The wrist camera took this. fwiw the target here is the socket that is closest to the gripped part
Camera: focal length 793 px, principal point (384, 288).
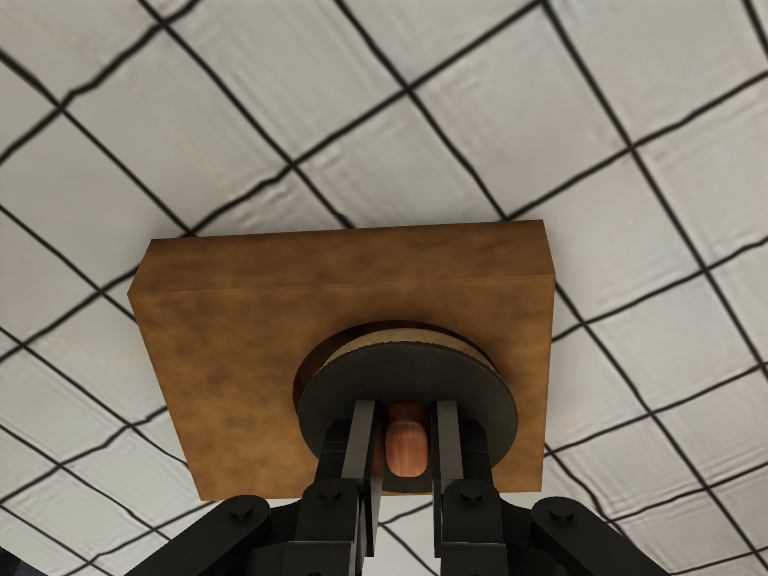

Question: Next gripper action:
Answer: Move the gripped part 3 mm left and 5 mm away from the camera. Then slide it straight in.

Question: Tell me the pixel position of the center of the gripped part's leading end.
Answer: (408, 396)

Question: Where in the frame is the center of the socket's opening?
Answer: (398, 400)

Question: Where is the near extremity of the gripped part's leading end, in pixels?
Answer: (409, 325)

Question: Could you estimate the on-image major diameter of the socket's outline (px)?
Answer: 211 px

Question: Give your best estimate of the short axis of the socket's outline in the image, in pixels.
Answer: 148 px

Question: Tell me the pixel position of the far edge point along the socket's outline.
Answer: (397, 468)

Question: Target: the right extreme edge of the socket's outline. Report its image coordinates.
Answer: (504, 402)

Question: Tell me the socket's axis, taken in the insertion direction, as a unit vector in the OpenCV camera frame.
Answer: [0.03, -0.62, 0.79]

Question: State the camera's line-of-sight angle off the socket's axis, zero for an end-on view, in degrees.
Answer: 46.2°

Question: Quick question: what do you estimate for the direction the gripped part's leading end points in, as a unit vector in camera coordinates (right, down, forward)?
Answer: [0.05, -0.62, 0.78]

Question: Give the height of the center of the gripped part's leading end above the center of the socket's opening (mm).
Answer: 3 mm

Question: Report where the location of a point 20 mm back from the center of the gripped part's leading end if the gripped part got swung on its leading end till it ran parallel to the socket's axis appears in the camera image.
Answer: (408, 450)

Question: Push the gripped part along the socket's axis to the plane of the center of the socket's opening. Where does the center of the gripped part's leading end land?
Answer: (408, 388)
